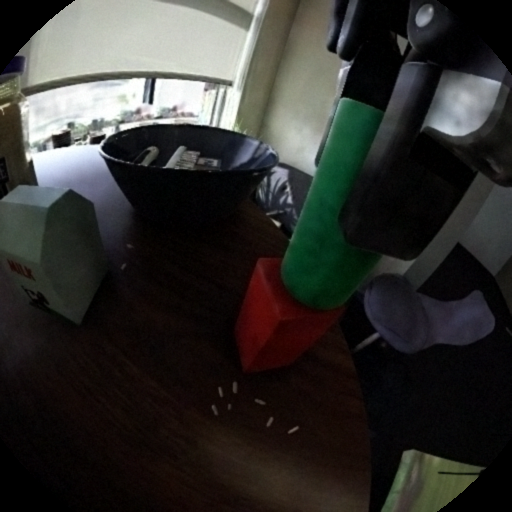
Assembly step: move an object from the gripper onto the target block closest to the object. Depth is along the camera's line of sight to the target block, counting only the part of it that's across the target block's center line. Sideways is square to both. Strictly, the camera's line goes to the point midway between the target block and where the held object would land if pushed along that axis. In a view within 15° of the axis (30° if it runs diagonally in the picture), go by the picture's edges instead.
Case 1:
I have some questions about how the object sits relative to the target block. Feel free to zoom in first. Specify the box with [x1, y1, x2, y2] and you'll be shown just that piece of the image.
[180, 180, 390, 390]
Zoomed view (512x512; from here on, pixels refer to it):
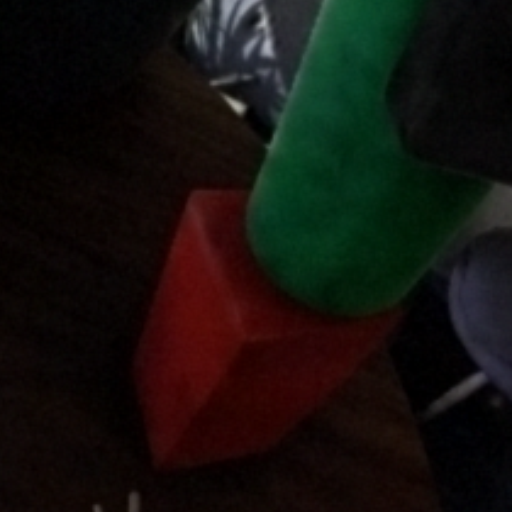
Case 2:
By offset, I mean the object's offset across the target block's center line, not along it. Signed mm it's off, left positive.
-3 mm
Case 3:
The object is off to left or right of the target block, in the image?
Right
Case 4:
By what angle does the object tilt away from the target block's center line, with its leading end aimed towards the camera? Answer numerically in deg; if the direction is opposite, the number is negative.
-6.8
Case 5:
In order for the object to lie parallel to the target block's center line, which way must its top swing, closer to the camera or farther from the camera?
farther
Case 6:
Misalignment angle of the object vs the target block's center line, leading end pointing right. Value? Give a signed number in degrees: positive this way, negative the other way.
1.4
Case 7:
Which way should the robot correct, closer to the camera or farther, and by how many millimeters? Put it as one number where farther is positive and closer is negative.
-3 mm
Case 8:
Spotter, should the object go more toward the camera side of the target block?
Yes
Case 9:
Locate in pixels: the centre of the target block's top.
(298, 252)
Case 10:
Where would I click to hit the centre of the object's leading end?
(332, 237)
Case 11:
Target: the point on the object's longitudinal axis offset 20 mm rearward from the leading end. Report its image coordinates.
(385, 143)
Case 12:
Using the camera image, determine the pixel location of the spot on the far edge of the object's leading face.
(361, 185)
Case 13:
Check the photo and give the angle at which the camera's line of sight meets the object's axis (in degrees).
44.4°
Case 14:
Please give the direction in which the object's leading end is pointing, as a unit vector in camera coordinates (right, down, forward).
[-0.15, 0.67, 0.72]
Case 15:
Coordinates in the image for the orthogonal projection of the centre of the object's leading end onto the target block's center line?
(308, 235)
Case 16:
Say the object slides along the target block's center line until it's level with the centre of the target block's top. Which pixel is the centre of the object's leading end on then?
(322, 253)
